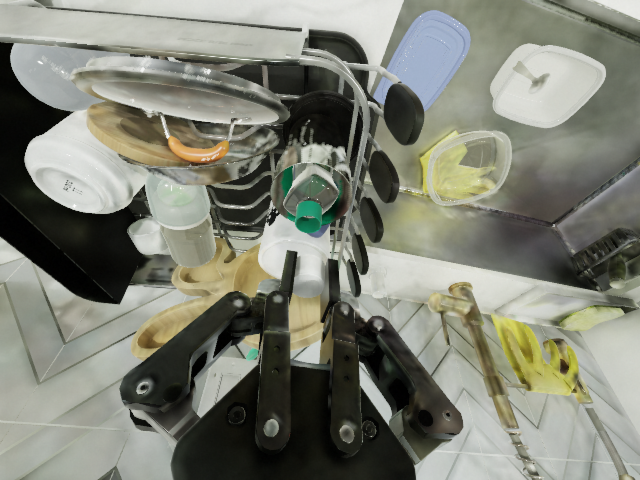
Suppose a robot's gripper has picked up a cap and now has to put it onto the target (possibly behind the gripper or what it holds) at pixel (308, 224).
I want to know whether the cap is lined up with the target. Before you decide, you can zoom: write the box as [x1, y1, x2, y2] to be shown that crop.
[240, 190, 370, 320]
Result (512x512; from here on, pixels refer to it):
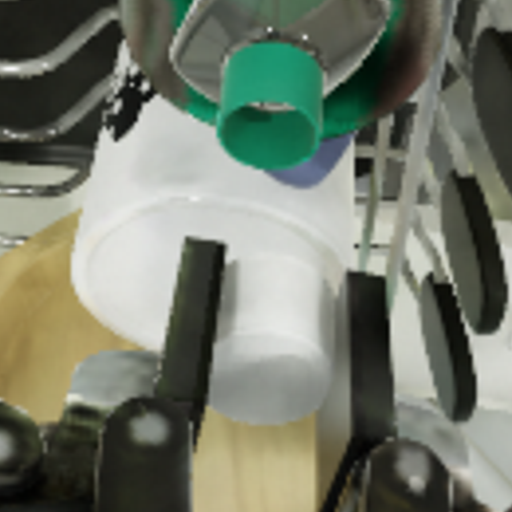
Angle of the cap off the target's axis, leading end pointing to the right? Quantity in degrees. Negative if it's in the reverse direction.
-2
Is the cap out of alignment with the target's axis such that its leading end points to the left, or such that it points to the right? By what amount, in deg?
2° left
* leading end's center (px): (267, 302)
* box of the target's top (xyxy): [216, 98, 320, 171]
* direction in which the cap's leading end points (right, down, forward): [-0.01, -0.63, 0.78]
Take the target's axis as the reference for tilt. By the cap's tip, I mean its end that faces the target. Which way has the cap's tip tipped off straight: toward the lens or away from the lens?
Away from the lens, by 11°.
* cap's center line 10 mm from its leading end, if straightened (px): (263, 351)
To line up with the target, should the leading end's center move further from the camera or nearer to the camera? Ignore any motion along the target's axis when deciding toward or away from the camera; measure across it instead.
nearer
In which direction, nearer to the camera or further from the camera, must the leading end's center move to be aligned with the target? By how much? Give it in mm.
6 mm nearer
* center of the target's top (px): (268, 135)
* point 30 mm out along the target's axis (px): (256, 260)
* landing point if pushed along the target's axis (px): (280, 157)
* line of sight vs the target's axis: 46°
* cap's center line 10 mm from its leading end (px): (266, 344)
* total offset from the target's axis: 6 mm
